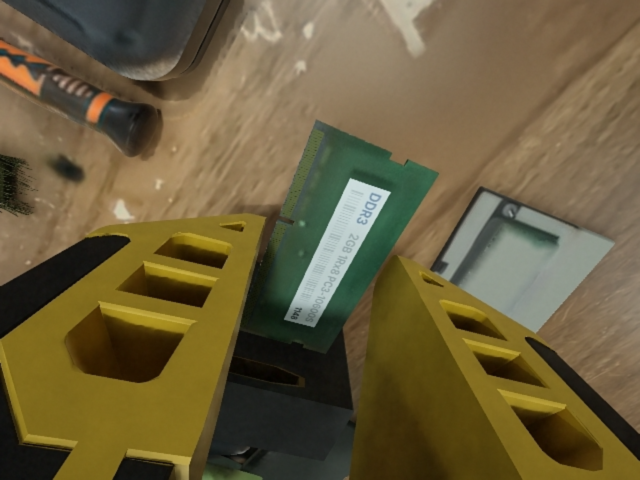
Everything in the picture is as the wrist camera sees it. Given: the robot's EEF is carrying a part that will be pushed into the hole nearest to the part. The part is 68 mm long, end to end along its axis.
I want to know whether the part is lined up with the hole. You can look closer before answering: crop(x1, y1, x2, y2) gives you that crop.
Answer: crop(70, 50, 430, 410)
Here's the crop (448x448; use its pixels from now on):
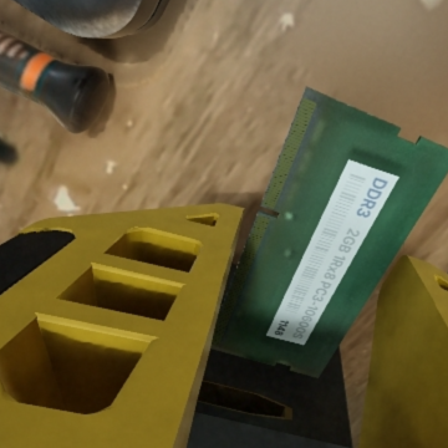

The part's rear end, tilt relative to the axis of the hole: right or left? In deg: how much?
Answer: 2.6 deg right

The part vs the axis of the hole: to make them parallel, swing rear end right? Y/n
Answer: No

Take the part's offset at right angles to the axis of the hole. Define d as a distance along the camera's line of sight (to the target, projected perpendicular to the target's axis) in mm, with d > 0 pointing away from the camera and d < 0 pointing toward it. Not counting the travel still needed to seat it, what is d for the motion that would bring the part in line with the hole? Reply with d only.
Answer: -6.9

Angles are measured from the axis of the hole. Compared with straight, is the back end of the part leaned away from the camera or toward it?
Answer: Toward the camera

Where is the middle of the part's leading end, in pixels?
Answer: (263, 361)

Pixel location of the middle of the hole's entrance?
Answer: (220, 395)

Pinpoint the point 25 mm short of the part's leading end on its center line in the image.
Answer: (298, 294)

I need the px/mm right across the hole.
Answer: 4.0

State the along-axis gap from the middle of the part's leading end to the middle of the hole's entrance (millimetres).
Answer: 9.0

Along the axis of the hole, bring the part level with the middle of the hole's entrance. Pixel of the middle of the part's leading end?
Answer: (253, 386)
